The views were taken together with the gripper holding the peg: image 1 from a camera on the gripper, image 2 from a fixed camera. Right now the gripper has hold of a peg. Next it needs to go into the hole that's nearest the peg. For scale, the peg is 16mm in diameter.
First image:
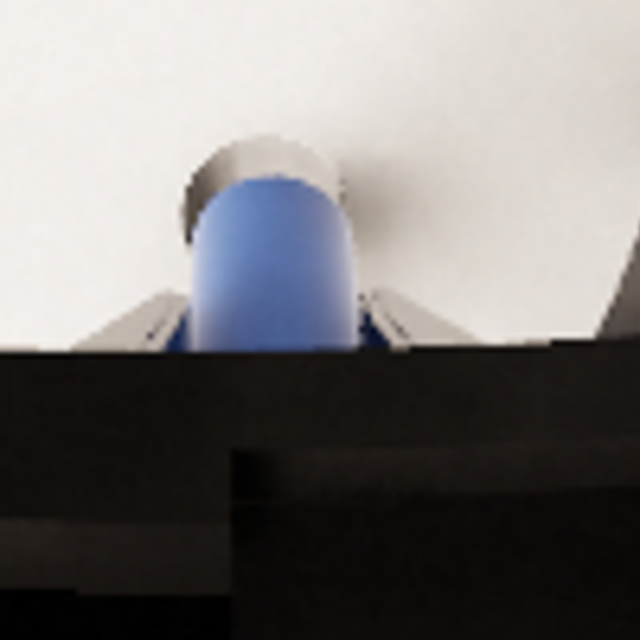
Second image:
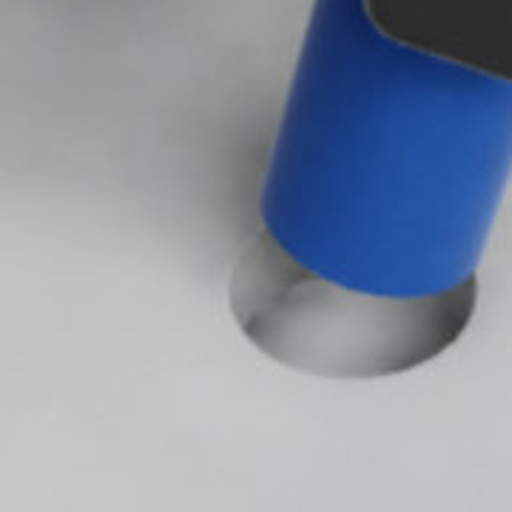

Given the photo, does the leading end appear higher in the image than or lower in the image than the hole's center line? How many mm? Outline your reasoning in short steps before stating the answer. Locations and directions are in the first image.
Leading end at [272, 243], hole at [264, 216]
Gap along the axis ≈ 5.4 mm
Pushed straight in, it lands at [271, 232]
Its miss has a component of 15.5 px down in the image
Scale that way ≈ 9.21 px/mm
Offset = 15.5 / 9.21 = 1.7 mm
So: 1.7 mm lower
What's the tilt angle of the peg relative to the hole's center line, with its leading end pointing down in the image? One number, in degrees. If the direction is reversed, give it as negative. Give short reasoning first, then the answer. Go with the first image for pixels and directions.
Leading end at [272, 243]
20 mm back along its center line: [274, 341]
If it were straight, that would be at [278, 289]
The difference has a component of 53.9 px down in the image
At about 10.36 px/mm, that's 53.9 / 10.36 = 5.2 mm
Its rear end leans asin(5.2 / 20) = 15° that way, so its leading end points up in the image
So: -15
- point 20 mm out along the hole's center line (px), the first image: [269, 258]
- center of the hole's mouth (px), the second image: [351, 286]
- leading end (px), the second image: [370, 221]
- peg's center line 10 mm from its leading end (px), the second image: [405, 114]
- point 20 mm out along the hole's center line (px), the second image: [342, 75]
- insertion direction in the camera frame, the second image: [0.13, 0.76, 0.63]
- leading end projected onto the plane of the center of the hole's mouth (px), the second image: [372, 275]
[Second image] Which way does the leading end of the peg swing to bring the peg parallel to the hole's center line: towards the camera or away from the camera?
away
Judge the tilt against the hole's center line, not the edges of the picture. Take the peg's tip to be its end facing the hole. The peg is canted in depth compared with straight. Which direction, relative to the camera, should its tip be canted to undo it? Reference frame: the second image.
Away from the camera
